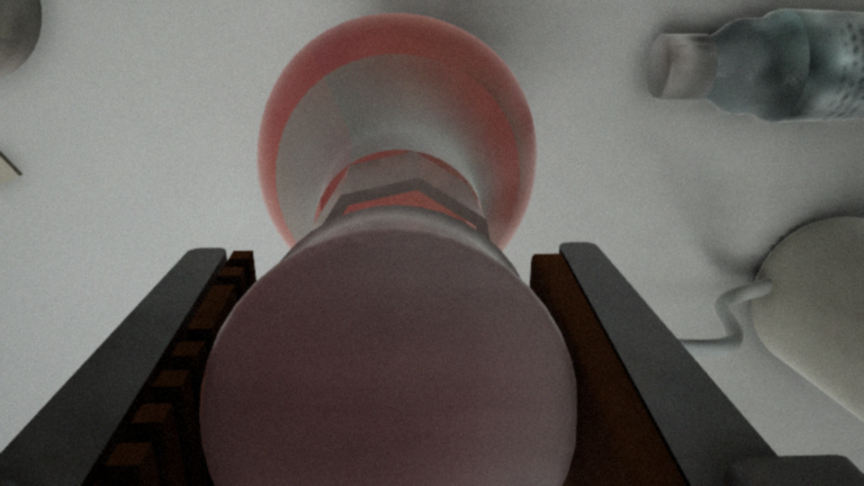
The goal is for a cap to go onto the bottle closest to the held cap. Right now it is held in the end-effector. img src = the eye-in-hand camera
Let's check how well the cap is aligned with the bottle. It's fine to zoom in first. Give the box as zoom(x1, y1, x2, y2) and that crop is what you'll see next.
zoom(200, 36, 650, 486)
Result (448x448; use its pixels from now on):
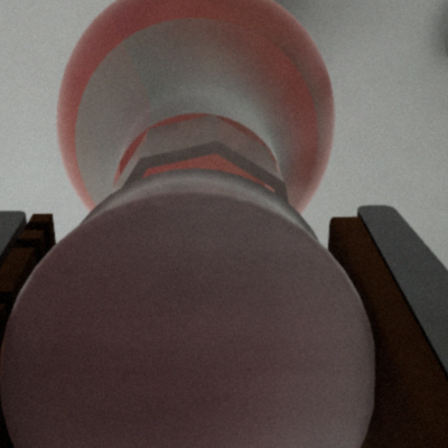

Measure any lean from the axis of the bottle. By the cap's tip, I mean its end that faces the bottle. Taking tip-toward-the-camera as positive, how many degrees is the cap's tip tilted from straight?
-12.1 degrees

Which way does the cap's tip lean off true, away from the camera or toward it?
Away

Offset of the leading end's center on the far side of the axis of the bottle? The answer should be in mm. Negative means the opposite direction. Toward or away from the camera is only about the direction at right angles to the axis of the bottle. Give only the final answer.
5.0

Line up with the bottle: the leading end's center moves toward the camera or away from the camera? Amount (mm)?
Toward, 5.0 mm

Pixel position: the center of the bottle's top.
(200, 238)

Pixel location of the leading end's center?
(194, 311)

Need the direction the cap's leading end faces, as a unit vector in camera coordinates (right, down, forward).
[-0.04, -0.09, 1.00]

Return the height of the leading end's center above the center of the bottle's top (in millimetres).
9.8 mm

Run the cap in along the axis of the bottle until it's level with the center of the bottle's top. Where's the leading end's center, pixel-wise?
(194, 276)

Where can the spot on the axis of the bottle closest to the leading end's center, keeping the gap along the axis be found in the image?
(201, 269)
